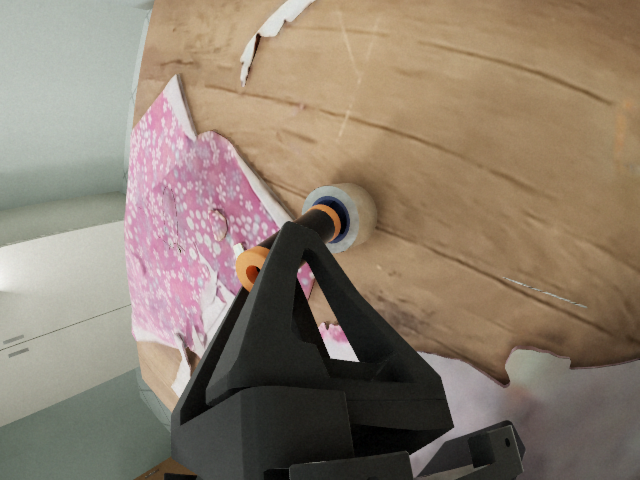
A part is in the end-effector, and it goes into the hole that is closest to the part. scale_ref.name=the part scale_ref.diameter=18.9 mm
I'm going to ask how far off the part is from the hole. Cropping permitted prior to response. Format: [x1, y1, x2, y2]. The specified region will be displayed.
[220, 160, 380, 320]
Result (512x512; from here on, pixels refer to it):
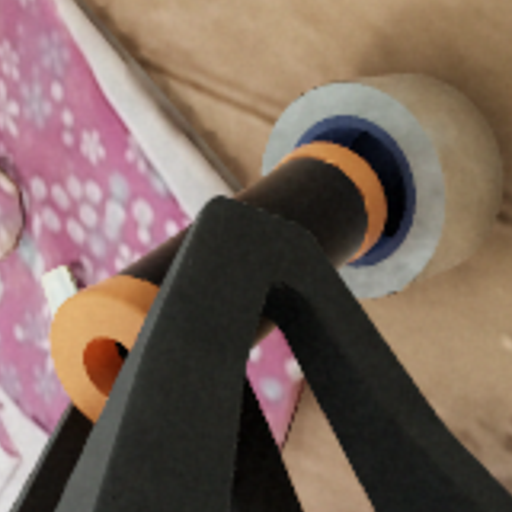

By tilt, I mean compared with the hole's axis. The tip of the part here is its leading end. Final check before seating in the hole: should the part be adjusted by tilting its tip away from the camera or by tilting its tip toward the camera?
It should be adjusted by tilting its tip 4° toward the camera.

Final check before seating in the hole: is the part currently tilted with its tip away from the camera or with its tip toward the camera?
It is tilted with its tip 4° away from the camera.

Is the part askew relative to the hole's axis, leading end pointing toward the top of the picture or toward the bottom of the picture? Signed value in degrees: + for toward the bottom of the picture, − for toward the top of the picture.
-12

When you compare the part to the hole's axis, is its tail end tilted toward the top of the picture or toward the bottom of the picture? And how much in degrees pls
down, 12 degrees

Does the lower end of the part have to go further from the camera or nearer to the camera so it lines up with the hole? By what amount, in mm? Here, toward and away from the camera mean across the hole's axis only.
nearer, 1.5 mm

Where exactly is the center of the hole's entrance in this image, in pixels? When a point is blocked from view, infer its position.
[348, 191]

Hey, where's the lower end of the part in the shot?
[330, 200]

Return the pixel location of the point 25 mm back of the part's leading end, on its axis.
[251, 262]

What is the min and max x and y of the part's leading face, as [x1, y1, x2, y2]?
[276, 141, 387, 257]

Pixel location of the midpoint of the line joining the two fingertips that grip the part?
[213, 264]

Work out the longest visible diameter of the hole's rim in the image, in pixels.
132 px

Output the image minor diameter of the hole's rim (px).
109 px

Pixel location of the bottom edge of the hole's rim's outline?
[366, 255]

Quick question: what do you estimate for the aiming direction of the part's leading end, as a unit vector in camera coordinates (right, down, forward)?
[0.43, -0.37, 0.82]

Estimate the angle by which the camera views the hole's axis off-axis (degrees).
34 degrees

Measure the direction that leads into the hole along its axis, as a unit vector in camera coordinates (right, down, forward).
[0.56, -0.20, 0.81]

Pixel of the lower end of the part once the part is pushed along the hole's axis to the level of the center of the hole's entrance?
[341, 197]

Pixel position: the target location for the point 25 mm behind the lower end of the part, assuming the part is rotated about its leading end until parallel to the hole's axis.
[228, 229]

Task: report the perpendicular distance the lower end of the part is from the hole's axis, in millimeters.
1.6 mm
